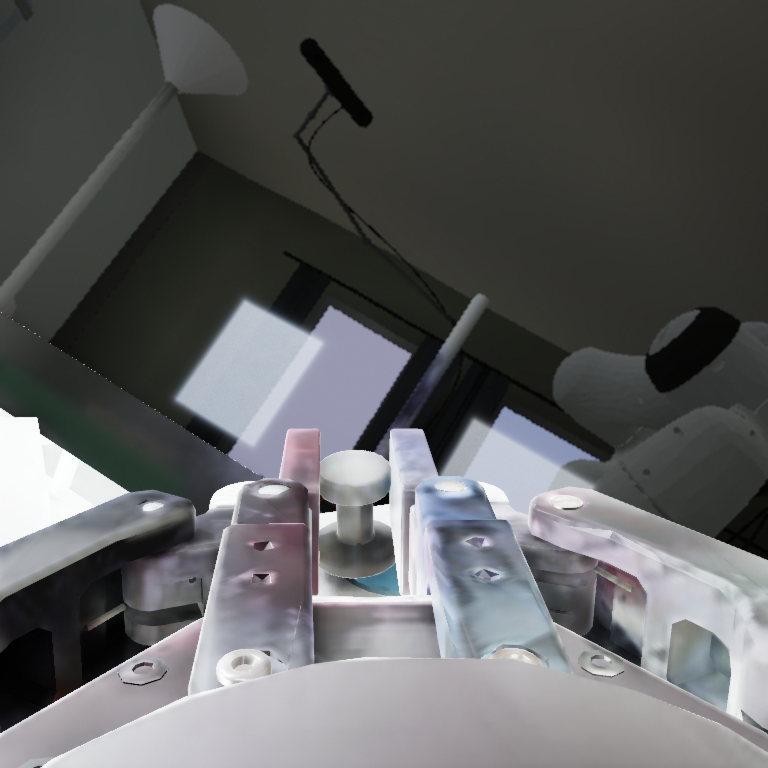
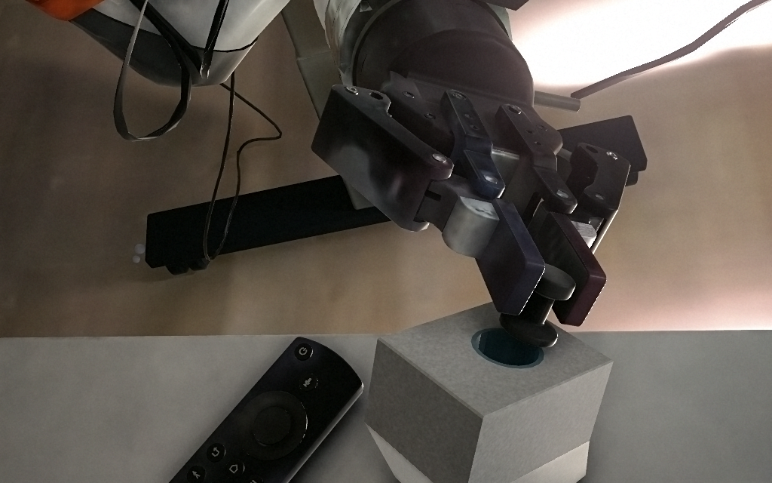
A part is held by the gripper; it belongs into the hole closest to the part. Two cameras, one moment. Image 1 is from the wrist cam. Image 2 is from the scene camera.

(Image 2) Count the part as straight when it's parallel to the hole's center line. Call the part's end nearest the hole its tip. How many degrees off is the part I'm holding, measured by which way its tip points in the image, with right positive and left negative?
-10°

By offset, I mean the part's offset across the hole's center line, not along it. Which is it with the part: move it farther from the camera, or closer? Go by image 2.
Move it closer to the camera, 6.4 mm.

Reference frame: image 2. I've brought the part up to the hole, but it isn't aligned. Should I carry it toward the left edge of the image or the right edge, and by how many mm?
The left edge, 4.6 mm

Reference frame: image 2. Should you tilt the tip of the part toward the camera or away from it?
away
